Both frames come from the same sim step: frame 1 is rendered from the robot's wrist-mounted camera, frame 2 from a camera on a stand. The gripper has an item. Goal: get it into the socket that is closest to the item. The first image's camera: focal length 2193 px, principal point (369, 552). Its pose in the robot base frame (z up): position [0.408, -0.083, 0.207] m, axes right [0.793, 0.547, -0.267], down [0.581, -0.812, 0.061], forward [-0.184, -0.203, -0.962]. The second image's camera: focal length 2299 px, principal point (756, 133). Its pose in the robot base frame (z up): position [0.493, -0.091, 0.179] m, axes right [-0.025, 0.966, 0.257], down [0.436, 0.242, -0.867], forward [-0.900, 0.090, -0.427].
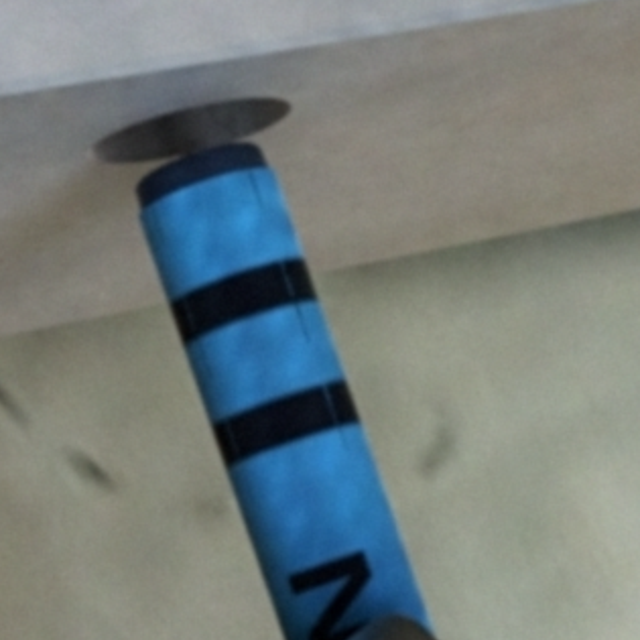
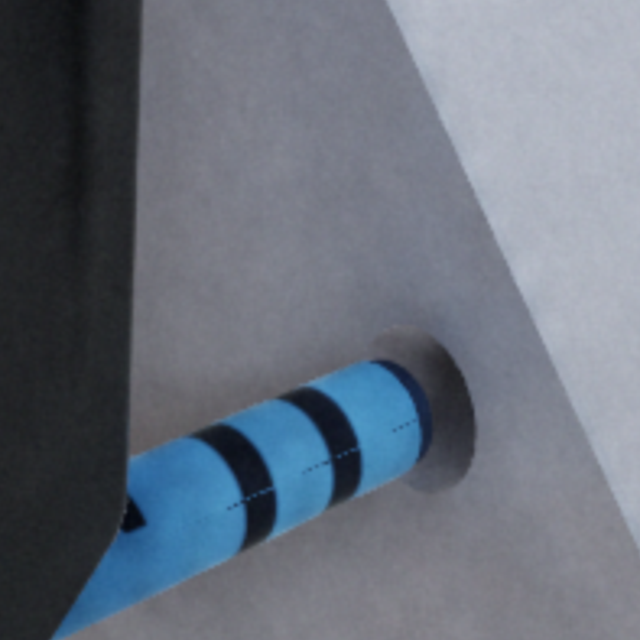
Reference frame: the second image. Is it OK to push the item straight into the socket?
No. Tilt the item's back end 4° up in the image and 2° away from the camera, pivoting on its leading end. Then guide it straight in.
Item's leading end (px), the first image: (195, 163)
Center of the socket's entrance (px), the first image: (189, 131)
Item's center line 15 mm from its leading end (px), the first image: (285, 421)
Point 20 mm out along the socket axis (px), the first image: (278, 483)
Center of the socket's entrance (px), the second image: (416, 409)
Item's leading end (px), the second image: (396, 410)
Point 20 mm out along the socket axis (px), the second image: (162, 496)
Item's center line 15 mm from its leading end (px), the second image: (219, 490)
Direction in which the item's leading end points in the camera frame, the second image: [0.59, -0.23, 0.77]
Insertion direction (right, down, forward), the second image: [0.65, -0.17, 0.74]
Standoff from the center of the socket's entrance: 2 mm
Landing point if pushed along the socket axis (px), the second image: (418, 403)
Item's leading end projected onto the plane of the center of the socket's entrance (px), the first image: (187, 130)
